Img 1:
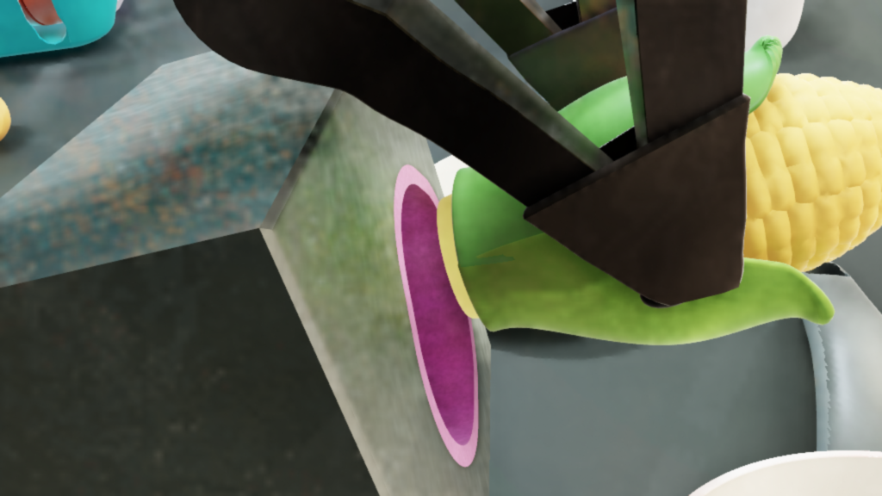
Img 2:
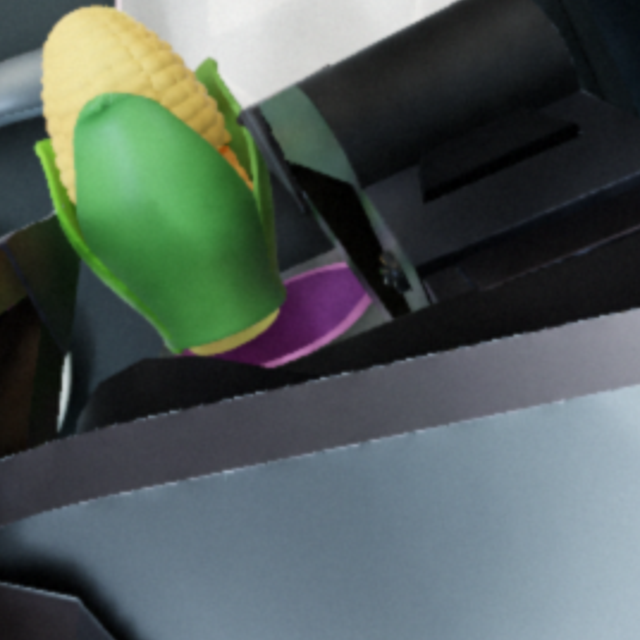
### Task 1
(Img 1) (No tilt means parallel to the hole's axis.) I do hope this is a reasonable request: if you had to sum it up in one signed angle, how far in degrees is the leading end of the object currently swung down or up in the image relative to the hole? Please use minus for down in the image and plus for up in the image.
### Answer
-1.9°

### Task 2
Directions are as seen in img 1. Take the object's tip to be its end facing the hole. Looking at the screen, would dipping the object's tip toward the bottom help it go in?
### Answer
No

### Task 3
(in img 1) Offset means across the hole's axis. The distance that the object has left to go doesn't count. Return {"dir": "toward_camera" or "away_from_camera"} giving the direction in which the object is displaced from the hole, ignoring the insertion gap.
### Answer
{"dir": "away_from_camera"}

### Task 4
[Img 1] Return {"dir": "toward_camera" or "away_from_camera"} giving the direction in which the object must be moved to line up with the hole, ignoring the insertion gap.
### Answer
{"dir": "toward_camera"}

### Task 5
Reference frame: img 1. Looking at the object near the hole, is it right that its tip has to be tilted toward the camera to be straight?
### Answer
Yes

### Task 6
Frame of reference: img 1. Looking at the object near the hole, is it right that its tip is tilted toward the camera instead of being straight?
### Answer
No

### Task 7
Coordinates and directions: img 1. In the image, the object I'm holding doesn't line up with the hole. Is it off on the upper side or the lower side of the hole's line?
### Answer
upper
